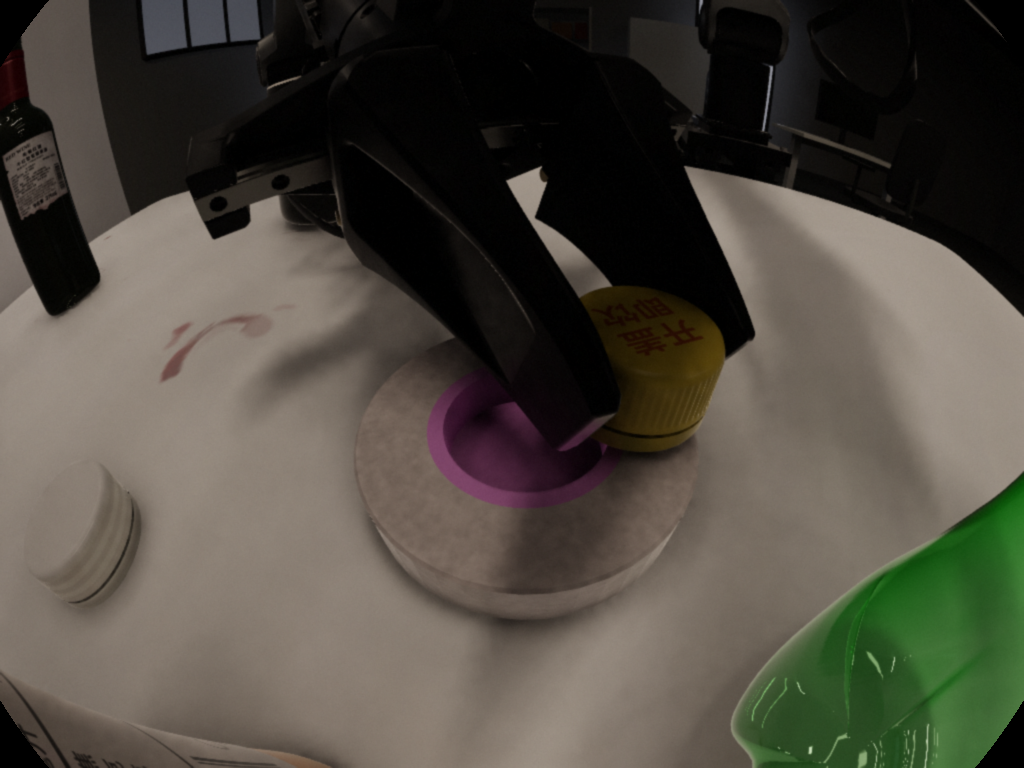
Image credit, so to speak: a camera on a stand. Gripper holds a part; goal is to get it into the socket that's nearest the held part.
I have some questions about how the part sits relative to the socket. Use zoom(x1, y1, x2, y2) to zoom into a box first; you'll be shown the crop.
zoom(350, 130, 830, 610)
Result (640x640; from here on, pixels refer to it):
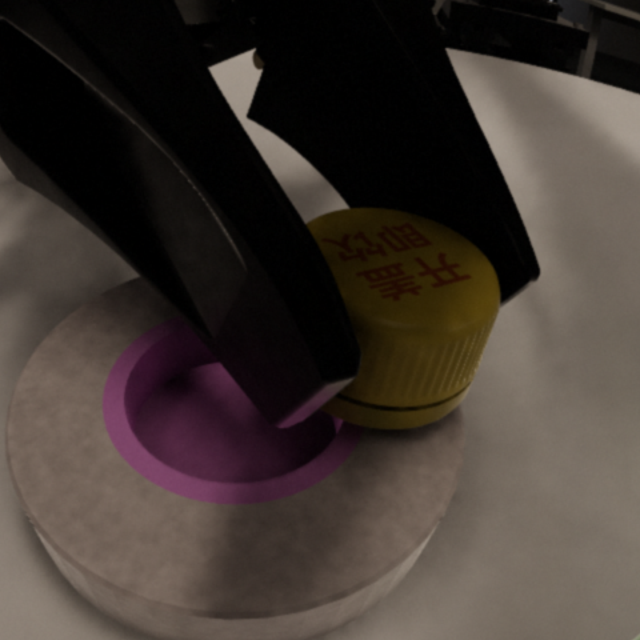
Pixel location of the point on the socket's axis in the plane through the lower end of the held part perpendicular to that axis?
(235, 372)
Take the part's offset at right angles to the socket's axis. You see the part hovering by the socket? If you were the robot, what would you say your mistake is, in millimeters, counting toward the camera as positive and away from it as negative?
-8.3 mm
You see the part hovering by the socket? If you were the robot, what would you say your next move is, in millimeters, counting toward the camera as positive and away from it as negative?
+8.3 mm
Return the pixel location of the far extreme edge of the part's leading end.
(374, 290)
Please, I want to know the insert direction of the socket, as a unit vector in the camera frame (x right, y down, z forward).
[0.02, 0.75, 0.67]
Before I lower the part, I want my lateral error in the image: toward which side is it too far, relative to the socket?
The right.
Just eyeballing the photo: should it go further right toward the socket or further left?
It should go further left.
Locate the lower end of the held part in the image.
(375, 350)
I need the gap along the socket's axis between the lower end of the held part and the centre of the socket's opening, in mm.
3.7
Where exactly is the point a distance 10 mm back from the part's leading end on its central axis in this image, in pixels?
(388, 298)
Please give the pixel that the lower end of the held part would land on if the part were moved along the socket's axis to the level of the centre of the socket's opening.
(371, 367)
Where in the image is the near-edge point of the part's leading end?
(374, 429)
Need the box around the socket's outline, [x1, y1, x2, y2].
[124, 318, 346, 483]
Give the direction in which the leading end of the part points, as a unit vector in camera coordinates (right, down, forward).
[0.00, 0.74, 0.67]
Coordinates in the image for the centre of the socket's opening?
(235, 389)
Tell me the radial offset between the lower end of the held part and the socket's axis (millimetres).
21.6
